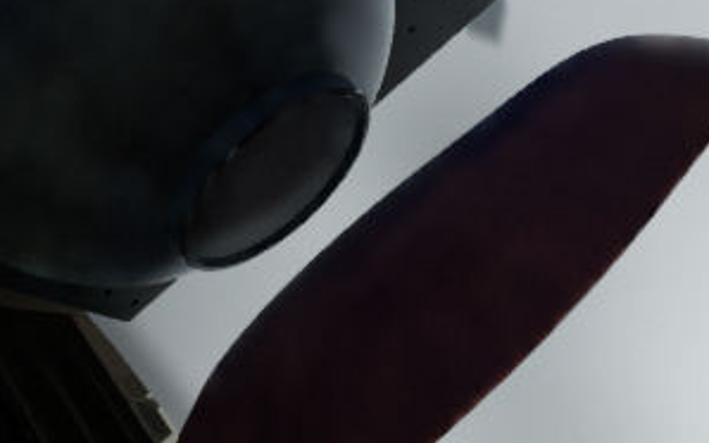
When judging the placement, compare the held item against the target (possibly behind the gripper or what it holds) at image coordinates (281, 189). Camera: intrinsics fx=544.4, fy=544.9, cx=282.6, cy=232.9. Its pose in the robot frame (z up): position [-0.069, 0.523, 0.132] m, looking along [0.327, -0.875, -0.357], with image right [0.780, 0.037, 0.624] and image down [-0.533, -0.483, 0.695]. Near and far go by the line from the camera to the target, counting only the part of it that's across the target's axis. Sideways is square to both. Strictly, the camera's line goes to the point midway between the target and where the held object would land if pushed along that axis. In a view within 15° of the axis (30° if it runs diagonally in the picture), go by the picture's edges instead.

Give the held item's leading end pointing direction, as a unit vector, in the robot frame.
[-0.06, 0.14, -0.99]
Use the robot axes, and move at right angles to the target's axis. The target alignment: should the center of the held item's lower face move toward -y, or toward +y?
+y
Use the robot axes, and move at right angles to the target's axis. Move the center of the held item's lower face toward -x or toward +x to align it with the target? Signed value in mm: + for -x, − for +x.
+4.9
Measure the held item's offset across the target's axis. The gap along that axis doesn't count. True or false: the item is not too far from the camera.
False
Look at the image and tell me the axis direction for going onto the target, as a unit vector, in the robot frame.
[0.00, 0.00, -1.00]
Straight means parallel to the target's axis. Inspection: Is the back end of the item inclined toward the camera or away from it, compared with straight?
The back end is inclined 9° away from the camera.
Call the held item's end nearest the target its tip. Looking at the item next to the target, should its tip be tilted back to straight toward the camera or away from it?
Its tip should be tilted back away from the camera.
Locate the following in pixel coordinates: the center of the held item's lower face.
(361, 252)
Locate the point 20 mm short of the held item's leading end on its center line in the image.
(423, 318)
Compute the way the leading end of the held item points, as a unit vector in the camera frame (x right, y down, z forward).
[-0.66, -0.72, 0.21]
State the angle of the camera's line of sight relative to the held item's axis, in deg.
85 degrees
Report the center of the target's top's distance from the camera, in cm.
13.0 cm
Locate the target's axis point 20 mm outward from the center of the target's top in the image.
(337, 248)
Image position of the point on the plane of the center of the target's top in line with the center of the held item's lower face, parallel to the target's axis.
(296, 184)
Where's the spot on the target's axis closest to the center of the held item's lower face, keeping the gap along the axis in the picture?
(347, 259)
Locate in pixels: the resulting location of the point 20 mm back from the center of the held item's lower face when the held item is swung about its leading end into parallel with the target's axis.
(423, 318)
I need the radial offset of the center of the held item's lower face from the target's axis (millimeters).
5.6 mm
